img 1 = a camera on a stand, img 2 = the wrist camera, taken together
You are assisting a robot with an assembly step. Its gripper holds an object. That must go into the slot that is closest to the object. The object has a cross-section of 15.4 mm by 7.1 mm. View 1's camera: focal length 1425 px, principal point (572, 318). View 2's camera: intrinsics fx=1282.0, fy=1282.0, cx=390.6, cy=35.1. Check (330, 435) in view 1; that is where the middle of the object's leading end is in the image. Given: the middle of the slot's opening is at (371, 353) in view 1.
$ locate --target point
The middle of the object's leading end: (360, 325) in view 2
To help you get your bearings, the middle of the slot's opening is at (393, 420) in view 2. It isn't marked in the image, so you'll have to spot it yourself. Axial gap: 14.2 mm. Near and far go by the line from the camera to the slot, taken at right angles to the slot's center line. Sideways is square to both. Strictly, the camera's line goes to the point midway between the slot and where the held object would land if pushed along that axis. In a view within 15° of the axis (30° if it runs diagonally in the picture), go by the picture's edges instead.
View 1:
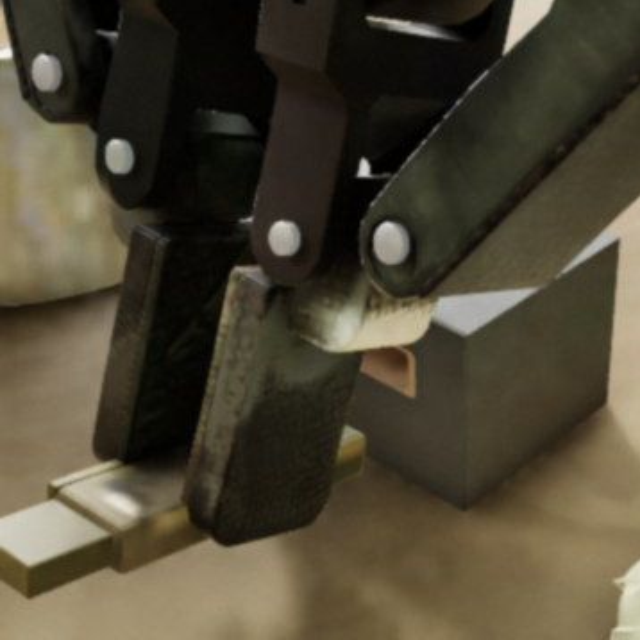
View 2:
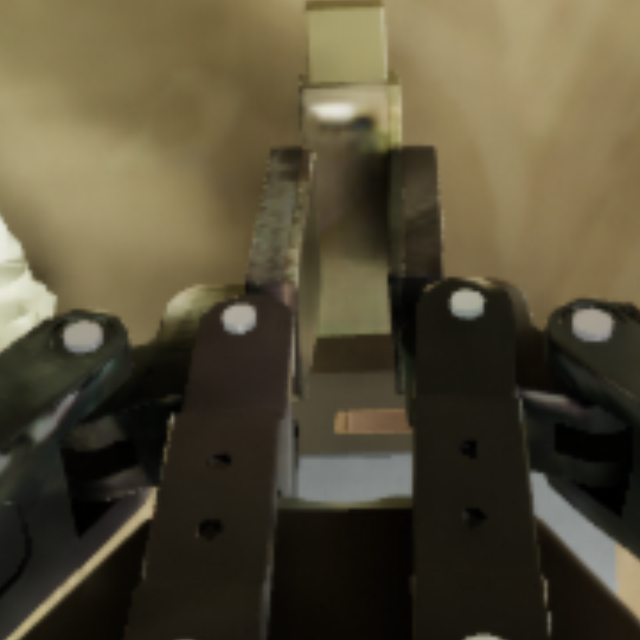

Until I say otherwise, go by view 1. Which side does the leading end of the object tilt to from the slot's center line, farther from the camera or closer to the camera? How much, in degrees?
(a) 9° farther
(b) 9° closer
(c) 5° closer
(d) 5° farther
a

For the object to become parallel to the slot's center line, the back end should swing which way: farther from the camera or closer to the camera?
farther

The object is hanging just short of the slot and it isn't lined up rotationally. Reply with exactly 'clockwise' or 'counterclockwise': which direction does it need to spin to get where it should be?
clockwise
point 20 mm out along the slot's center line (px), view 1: (276, 411)
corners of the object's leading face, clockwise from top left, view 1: (296, 396), (369, 432), (365, 475), (293, 437)
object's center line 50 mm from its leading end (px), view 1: (41, 545)
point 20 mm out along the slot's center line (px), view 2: (388, 300)
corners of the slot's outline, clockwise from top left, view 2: (345, 412), (442, 409), (443, 429), (342, 432)
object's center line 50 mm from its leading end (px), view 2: (346, 40)
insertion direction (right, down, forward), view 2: [0.04, 0.99, 0.11]
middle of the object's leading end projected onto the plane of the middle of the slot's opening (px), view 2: (363, 408)
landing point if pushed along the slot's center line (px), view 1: (395, 393)
